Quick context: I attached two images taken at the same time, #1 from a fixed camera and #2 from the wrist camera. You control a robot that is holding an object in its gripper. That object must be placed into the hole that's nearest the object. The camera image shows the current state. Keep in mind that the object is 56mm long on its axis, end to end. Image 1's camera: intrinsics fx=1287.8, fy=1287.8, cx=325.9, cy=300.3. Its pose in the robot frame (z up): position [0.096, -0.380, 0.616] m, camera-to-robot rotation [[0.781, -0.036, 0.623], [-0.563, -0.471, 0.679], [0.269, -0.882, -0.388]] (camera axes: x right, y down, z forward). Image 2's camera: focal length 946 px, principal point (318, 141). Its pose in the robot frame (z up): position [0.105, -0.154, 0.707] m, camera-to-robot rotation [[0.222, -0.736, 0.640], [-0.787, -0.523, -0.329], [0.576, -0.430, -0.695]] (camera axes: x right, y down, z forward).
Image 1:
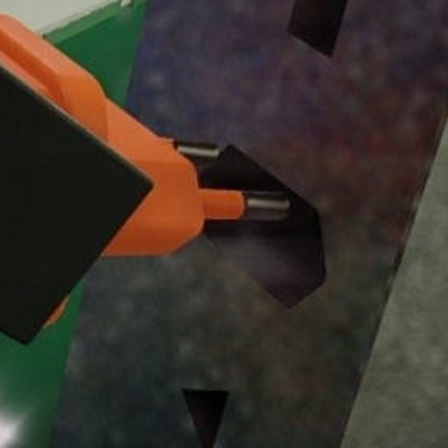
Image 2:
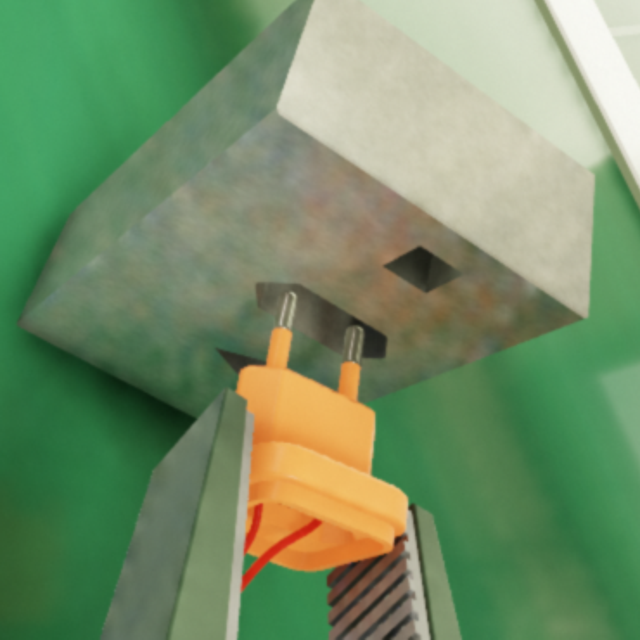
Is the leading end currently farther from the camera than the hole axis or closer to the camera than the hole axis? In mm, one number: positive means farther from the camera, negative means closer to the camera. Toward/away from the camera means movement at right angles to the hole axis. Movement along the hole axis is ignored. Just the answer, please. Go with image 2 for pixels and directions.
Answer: -6.6

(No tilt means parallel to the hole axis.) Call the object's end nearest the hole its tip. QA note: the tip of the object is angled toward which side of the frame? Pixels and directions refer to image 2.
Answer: Left

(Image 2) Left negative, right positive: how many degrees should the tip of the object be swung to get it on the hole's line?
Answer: 5°
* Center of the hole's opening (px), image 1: (258, 224)
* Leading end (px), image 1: (248, 179)
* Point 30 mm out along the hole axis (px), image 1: (73, 224)
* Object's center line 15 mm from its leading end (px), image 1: (164, 175)
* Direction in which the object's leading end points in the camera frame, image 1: [0.72, -0.03, 0.69]
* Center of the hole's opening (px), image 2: (322, 321)
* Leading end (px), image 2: (322, 311)
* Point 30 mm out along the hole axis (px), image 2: (288, 454)
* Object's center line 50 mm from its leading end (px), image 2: (285, 561)
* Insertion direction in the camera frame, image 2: [0.22, -0.74, 0.64]
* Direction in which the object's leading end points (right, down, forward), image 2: [0.13, -0.75, 0.64]
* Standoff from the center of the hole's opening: 1.3 mm
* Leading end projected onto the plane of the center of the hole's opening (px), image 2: (324, 305)
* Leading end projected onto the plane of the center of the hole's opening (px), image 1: (255, 179)
